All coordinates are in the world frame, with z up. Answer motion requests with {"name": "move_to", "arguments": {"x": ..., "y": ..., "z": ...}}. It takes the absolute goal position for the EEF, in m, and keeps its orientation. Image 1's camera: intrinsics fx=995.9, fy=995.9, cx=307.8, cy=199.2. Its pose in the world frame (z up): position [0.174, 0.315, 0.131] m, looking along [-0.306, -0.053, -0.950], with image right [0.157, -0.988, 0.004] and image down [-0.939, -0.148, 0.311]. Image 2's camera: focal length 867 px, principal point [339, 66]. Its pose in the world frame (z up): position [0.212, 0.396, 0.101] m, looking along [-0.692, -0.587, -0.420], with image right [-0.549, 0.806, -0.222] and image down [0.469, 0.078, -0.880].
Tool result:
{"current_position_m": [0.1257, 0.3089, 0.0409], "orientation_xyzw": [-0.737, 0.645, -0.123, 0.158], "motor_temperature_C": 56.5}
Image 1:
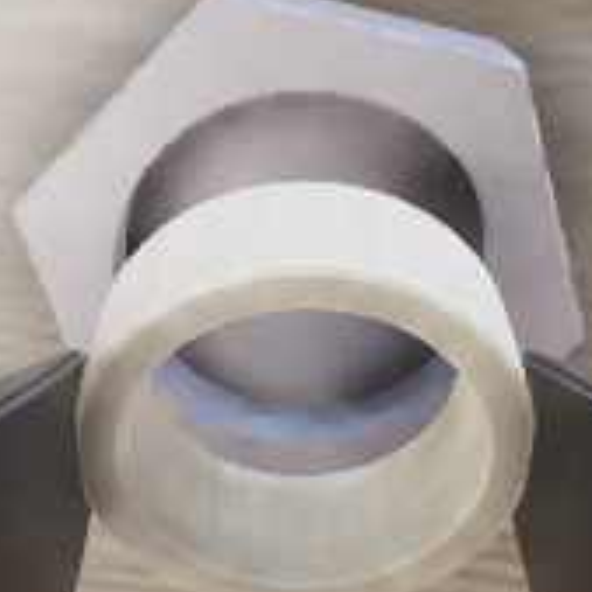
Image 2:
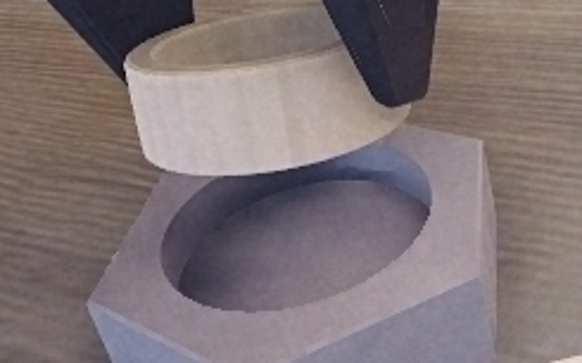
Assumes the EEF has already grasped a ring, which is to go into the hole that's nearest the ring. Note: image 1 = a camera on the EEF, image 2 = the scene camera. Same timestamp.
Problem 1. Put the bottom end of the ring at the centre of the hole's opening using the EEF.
{"name": "move_to", "arguments": {"x": 0.1280, "y": 0.3090, "z": 0.0245}}
